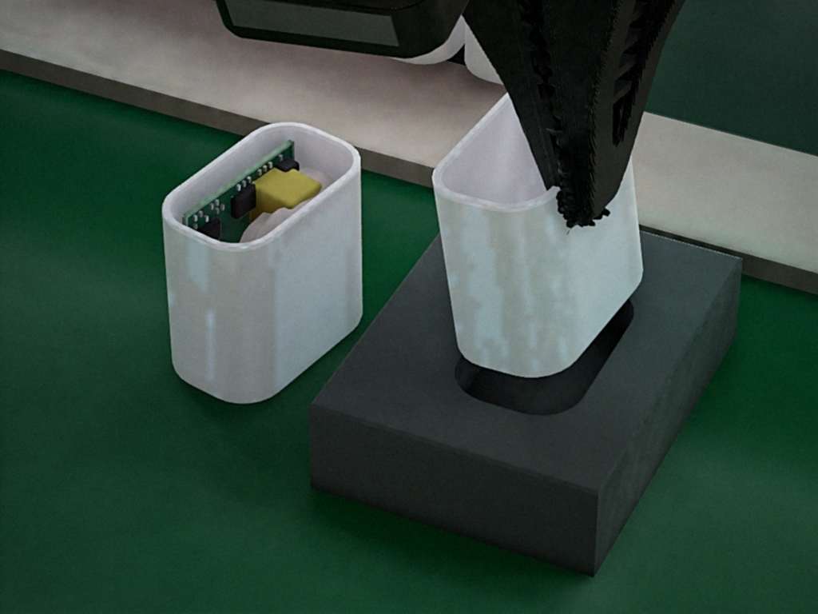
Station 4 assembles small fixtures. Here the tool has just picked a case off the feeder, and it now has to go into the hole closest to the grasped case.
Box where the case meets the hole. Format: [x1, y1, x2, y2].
[350, 50, 770, 470]
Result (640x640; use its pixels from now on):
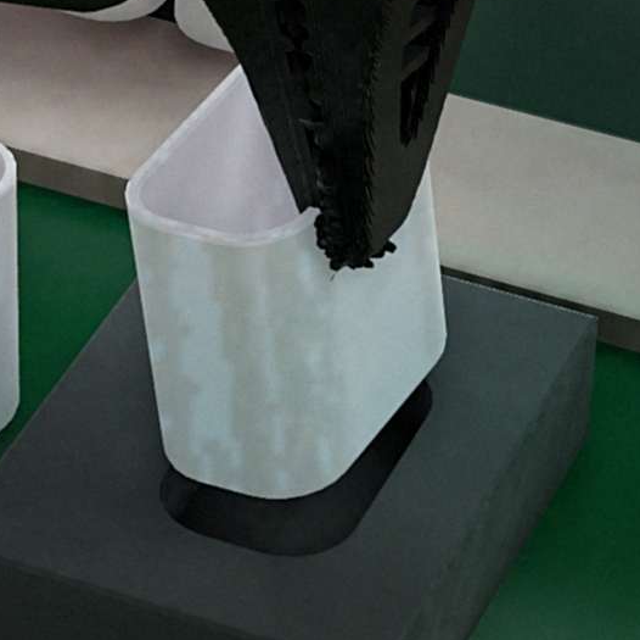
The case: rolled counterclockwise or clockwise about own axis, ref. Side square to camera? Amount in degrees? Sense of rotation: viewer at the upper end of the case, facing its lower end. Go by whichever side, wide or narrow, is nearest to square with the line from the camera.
34° clockwise
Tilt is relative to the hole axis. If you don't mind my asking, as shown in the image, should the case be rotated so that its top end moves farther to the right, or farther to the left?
Its top end should move 8° farther to the right.
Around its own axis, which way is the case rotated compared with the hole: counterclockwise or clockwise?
Clockwise
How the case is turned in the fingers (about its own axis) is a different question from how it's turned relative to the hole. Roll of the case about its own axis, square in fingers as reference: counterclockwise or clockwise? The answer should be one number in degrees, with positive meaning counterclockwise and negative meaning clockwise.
-7
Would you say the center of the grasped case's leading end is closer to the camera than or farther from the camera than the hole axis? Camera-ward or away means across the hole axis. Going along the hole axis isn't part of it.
Farther
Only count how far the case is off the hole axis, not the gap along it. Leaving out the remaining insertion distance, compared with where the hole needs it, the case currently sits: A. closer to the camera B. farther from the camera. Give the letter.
B
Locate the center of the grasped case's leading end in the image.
(307, 396)
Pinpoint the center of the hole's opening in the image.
(297, 443)
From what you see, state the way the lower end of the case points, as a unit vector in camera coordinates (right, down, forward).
[0.13, 0.80, 0.59]
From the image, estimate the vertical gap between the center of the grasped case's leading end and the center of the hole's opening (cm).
0.36
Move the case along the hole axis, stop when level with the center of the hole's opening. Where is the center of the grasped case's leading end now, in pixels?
(306, 417)
